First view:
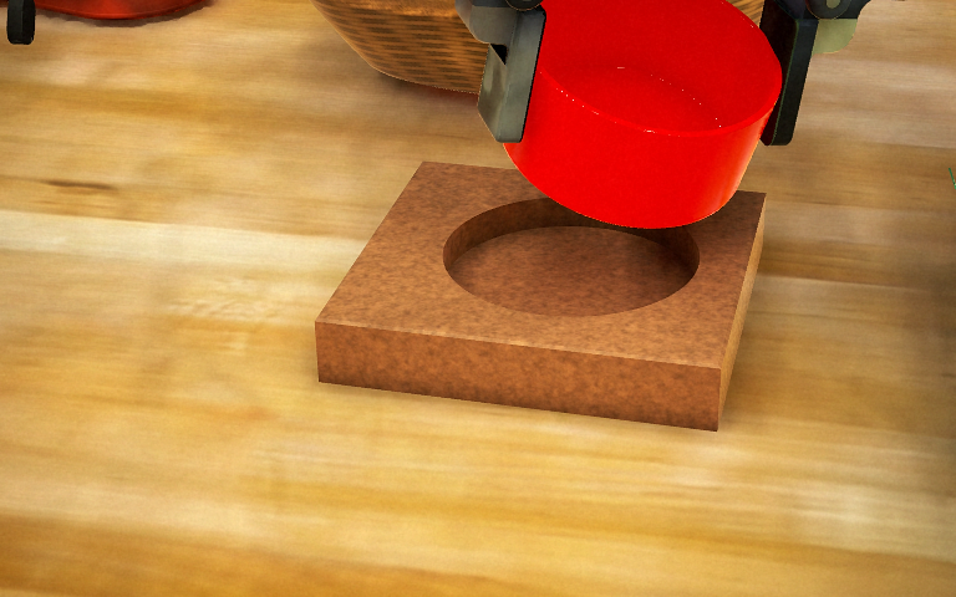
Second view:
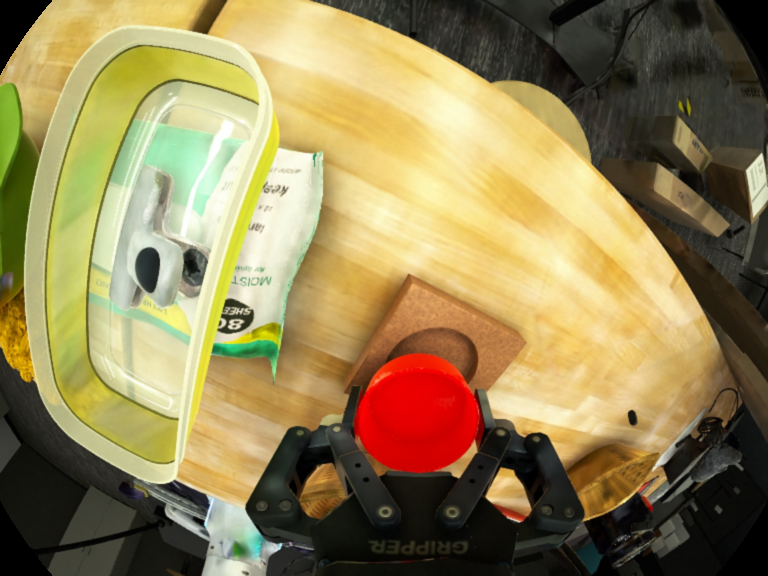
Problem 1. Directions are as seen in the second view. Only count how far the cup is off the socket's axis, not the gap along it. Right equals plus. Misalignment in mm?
-16 mm
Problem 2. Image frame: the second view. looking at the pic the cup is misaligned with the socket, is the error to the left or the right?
to the left
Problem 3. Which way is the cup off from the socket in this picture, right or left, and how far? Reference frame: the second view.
Left, 16 mm
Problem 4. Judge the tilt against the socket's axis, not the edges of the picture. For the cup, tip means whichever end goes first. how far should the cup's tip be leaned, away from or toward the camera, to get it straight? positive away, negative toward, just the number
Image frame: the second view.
-20°
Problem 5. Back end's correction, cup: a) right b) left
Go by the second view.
a
